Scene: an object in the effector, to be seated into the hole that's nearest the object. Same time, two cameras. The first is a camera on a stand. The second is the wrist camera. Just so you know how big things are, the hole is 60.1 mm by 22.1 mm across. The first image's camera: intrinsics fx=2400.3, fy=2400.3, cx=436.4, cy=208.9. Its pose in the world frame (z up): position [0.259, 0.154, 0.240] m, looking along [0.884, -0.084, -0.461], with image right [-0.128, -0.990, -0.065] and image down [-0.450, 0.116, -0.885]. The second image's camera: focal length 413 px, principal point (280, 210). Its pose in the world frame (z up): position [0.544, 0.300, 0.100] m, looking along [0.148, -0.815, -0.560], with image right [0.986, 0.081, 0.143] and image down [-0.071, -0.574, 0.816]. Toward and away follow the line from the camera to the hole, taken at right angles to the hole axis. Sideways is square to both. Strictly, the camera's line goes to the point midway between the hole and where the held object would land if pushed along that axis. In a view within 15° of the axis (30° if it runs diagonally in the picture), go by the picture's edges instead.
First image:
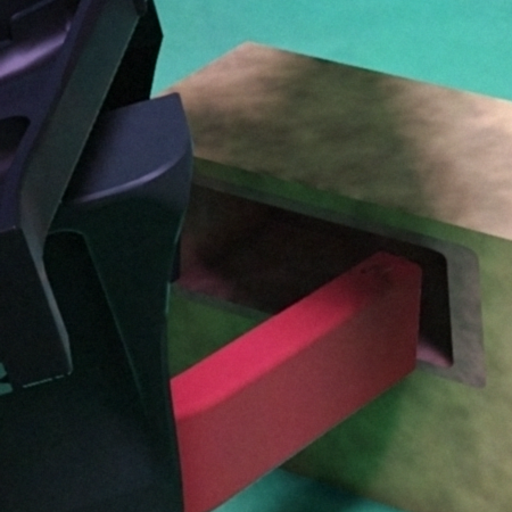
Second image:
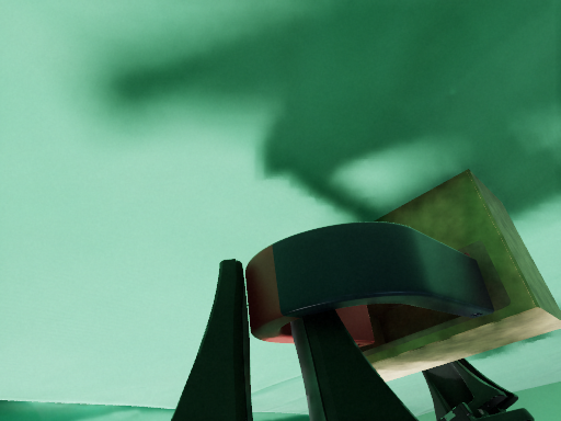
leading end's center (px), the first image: (277, 264)
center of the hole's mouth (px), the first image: (303, 269)
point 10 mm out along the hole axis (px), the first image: (268, 295)
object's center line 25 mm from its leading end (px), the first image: (183, 320)
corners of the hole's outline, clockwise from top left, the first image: (161, 175), (446, 252), (454, 369), (175, 285)
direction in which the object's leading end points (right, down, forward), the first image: [0.56, -0.34, 0.76]
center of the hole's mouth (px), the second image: (409, 305)
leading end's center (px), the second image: (413, 306)
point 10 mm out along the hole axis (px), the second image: (397, 301)
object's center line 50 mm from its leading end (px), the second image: (341, 290)
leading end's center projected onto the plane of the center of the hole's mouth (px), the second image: (417, 307)
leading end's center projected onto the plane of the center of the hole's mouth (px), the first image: (289, 255)
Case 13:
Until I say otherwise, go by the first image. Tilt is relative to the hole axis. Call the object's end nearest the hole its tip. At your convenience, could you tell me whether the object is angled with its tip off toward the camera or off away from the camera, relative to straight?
Away
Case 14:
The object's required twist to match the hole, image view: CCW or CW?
CCW
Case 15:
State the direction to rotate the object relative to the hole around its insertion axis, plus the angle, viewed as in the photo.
counterclockwise, 5°
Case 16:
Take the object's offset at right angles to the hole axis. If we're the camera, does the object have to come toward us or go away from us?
toward us
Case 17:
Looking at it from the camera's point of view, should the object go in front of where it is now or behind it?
front
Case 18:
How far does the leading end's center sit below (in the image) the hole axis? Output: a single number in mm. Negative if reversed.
-3.4
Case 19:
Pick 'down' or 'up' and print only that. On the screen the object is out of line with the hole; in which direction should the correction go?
down
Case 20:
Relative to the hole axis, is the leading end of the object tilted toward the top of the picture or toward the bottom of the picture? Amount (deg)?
down, 3 degrees
